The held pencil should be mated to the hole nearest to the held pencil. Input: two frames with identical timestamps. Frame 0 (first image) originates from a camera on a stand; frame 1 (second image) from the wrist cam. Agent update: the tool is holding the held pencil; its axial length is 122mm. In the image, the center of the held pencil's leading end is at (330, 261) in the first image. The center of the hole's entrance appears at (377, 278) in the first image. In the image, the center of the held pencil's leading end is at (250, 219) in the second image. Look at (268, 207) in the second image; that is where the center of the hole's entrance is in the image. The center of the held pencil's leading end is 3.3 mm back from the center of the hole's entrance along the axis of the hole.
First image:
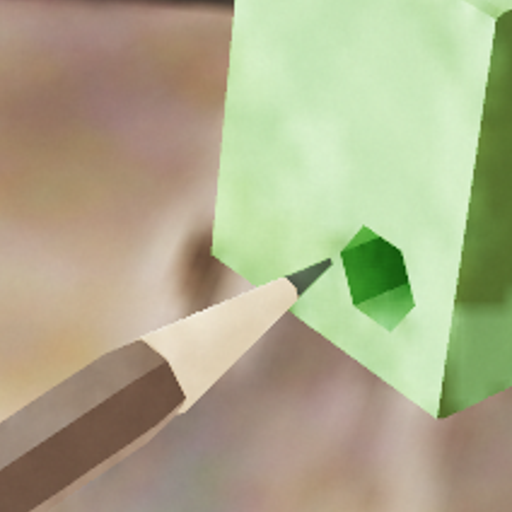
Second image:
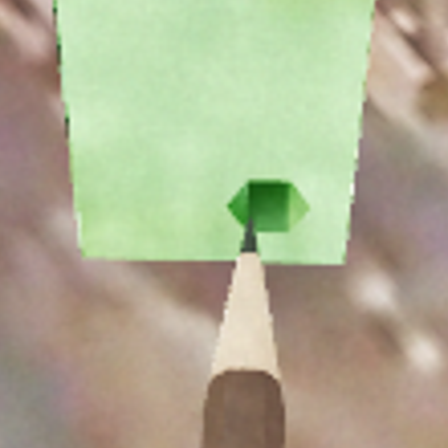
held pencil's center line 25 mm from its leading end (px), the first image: (57, 444)
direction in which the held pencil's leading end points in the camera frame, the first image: [0.75, -0.47, 0.46]
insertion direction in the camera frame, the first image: [0.74, -0.26, 0.62]
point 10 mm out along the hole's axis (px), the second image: (268, 287)
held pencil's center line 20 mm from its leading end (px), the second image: (243, 422)
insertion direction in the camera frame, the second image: [-0.01, -0.78, 0.62]
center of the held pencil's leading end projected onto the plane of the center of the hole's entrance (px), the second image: (250, 193)
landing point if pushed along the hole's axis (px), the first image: (363, 247)

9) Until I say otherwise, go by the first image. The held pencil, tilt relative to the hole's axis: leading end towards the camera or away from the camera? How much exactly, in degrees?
towards, 11 degrees

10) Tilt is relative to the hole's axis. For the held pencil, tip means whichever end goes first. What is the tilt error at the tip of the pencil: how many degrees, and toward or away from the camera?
11° toward the camera

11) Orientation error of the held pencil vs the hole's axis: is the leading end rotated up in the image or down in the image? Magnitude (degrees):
up, 10 degrees

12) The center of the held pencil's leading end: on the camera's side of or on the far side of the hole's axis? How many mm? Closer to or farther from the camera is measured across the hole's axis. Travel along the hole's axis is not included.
0.0 mm

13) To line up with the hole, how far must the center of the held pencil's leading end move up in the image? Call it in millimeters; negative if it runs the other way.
-2.5
